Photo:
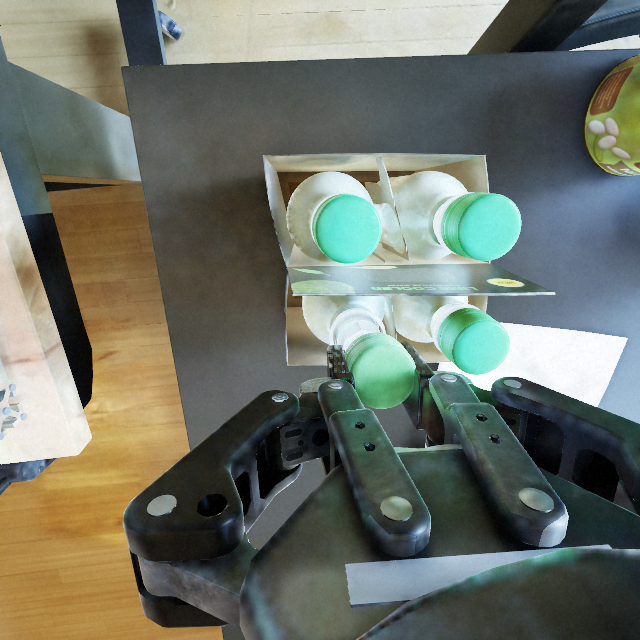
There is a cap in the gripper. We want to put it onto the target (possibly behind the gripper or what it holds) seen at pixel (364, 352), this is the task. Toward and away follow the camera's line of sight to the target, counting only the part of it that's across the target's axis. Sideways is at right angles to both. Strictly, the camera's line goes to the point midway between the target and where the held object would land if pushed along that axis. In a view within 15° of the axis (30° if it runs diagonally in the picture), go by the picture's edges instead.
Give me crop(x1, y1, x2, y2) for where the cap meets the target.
crop(320, 310, 430, 420)
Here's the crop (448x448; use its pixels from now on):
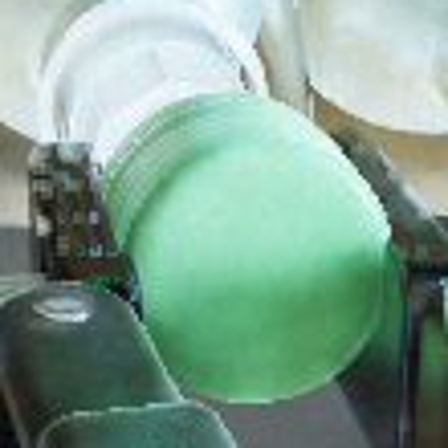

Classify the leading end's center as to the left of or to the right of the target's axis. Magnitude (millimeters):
right, 1.6 mm

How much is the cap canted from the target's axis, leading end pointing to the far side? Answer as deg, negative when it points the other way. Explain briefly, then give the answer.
Leading end at [220, 217]
10 mm back along its center line: [241, 249]
If it were straight, that would be at [242, 261]
The difference has a component of 10.9 px to the near side
At about 9.56 px/mm, that's 10.9 / 9.56 = 1.1 mm
Its rear end leans asin(1.1 / 10) = 6° that way, so its leading end points to the far side
Final answer: +6

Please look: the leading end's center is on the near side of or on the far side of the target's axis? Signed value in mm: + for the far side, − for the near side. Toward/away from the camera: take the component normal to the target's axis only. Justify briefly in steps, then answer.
Leading end at [220, 217], target at [182, 173]
Gap along the axis ≈ 6.2 mm
Pushed straight on, it lands at [208, 192]
Its miss has a component of 28.3 px to the far side
Scale that way ≈ 8.84 px/mm
Offset = 28.3 / 8.84 = 3.2 mm
Final answer: +3.2
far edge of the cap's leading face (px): [273, 327]
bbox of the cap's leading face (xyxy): [91, 90, 348, 340]
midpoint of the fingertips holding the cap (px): [195, 221]
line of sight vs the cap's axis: 21°
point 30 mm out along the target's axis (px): [245, 310]
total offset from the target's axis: 3.6 mm
